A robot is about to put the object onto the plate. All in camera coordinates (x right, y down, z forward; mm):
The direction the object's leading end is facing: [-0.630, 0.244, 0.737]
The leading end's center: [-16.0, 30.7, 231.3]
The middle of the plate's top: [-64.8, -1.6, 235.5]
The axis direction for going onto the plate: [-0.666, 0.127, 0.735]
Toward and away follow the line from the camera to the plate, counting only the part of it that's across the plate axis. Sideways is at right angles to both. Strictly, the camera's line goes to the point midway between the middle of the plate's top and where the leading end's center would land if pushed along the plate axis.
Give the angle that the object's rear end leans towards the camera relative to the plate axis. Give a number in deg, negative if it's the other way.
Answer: 1

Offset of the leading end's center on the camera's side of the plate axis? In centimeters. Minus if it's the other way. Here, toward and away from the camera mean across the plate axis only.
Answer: -3.01

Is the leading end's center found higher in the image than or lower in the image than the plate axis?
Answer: lower

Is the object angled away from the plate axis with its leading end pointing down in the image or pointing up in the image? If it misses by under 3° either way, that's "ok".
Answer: down
